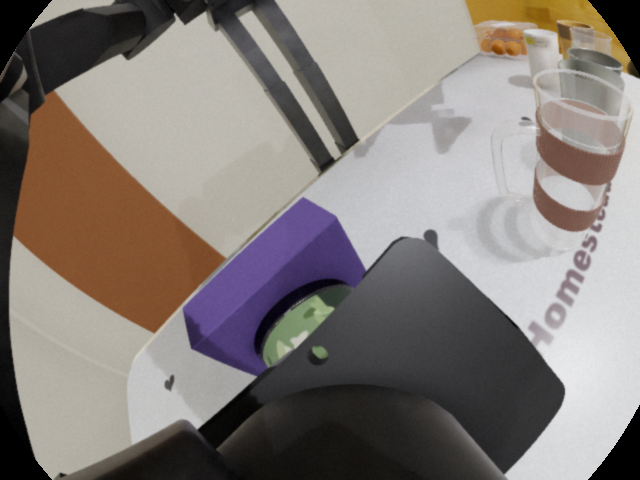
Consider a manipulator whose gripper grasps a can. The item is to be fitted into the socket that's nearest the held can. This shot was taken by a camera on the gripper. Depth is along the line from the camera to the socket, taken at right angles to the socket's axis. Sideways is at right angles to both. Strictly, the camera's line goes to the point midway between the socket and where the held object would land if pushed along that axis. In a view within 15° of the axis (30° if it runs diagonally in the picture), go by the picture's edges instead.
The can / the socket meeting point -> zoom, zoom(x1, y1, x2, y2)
zoom(210, 230, 400, 420)
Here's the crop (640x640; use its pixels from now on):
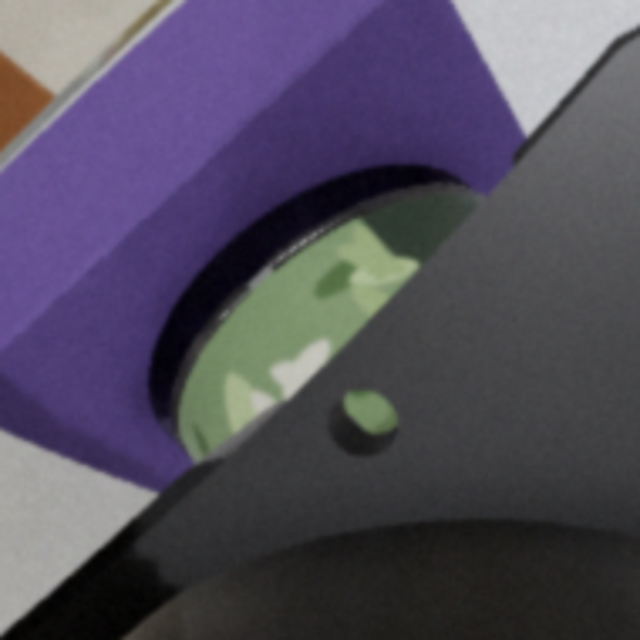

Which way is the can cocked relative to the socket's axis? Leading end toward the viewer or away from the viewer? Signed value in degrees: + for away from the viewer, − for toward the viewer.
-4

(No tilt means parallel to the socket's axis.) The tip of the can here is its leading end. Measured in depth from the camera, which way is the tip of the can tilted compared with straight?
Toward the camera

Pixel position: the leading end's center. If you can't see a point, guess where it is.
[349, 341]

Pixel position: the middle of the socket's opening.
[333, 329]

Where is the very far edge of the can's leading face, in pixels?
[399, 403]

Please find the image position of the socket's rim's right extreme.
[484, 208]

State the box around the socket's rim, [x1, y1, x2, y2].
[148, 164, 487, 460]

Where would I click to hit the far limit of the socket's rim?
[392, 401]

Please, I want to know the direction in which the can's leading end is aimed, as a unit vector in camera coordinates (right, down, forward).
[-0.56, -0.46, 0.69]

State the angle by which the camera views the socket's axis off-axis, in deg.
55

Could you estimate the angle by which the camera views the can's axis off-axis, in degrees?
61

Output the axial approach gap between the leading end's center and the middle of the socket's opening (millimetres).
4

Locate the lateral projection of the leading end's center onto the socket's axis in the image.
[344, 343]

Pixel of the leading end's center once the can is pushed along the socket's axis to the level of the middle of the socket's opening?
[338, 327]
